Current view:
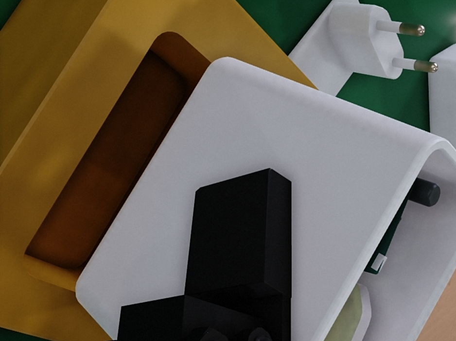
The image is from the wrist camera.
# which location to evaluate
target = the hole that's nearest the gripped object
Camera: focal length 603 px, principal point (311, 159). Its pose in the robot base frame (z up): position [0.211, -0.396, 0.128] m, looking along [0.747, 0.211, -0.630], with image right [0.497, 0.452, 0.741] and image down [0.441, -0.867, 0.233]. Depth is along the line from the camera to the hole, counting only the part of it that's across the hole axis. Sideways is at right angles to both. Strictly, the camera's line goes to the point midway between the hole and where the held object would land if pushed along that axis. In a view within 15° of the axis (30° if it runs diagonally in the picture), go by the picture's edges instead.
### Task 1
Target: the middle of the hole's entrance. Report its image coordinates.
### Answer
(147, 172)

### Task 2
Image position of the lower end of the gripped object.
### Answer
(191, 194)

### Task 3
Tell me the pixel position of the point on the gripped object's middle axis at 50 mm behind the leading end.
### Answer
(357, 305)

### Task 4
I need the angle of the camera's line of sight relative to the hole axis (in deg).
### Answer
37 degrees

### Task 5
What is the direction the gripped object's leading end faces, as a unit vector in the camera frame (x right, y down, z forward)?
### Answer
[-0.69, -0.34, 0.64]

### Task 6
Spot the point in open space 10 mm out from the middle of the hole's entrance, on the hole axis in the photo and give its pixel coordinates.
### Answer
(172, 183)

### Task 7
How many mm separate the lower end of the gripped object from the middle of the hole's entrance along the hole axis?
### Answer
16.8 mm

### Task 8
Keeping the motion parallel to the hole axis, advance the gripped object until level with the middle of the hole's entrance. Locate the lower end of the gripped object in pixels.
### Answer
(147, 175)

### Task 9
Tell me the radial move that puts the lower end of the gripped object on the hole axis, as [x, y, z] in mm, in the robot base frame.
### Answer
[-0.6, 0.5, 0.0]

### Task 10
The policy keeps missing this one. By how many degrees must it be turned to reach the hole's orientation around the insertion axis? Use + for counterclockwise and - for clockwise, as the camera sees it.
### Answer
-4°

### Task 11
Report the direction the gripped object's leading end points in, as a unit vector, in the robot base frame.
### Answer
[-0.01, 0.12, -0.99]

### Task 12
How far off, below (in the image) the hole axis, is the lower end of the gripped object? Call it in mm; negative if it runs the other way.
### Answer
0.6

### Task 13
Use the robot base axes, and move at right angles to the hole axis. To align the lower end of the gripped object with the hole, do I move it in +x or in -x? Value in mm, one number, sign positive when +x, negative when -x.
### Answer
-0.6

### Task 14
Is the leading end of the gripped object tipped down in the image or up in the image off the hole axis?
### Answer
up

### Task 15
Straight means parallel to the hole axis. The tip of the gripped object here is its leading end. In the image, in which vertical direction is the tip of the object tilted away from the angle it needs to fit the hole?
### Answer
Up

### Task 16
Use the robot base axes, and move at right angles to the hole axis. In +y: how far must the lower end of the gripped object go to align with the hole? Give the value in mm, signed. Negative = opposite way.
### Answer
0.5
